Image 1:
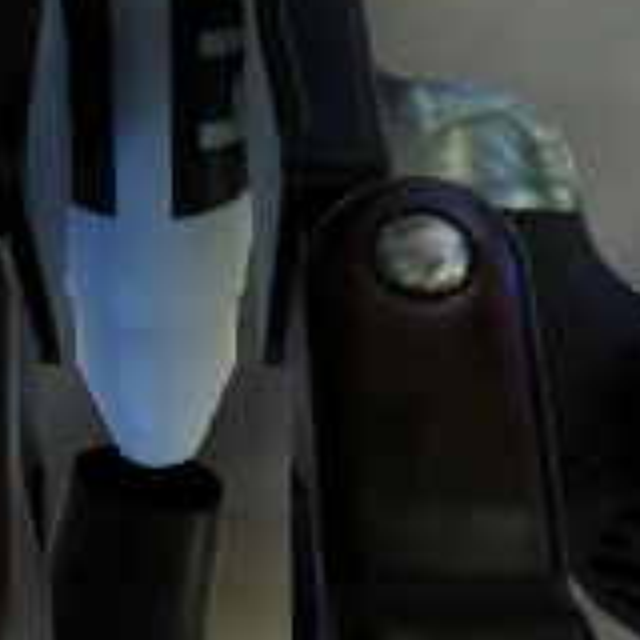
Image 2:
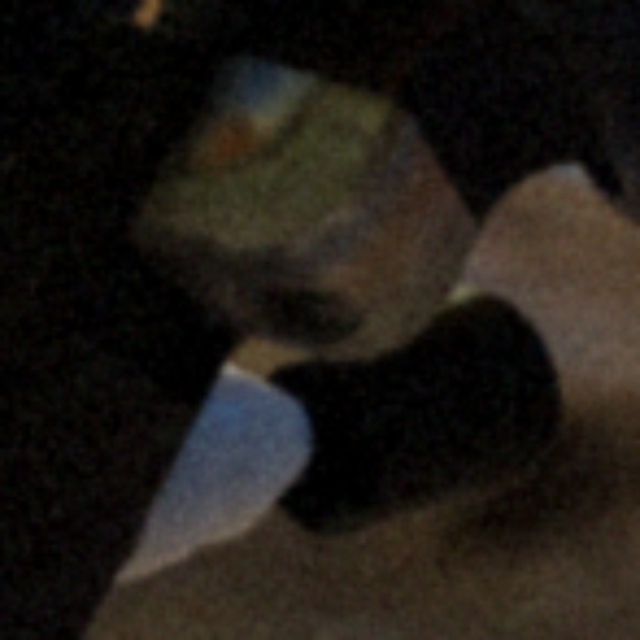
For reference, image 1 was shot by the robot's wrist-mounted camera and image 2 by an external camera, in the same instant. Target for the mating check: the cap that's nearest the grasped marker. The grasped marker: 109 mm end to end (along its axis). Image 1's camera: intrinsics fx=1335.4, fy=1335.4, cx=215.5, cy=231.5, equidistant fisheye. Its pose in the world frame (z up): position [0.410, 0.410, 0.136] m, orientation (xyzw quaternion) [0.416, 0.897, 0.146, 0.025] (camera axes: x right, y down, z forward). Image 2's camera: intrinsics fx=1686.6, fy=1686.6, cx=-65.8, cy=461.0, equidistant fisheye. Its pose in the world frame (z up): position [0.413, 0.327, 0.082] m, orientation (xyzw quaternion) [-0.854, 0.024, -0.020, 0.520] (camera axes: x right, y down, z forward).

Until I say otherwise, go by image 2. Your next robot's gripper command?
Swing the grasped marker's back end 5° down in the image and 18° away from the camera, pivoting on its leading end. Move the grasped marker 2 mm down in the image and 2 mm away from the camera. Then guide it straight in.
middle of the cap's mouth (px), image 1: (148, 478)
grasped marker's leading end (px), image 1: (158, 439)
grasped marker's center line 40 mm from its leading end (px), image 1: (150, 44)
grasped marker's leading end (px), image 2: (270, 437)
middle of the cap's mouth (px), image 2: (313, 450)
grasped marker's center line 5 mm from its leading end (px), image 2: (238, 443)
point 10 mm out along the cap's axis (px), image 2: (228, 480)
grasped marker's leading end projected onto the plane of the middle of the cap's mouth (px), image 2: (317, 421)
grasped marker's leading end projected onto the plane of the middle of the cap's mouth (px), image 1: (148, 490)
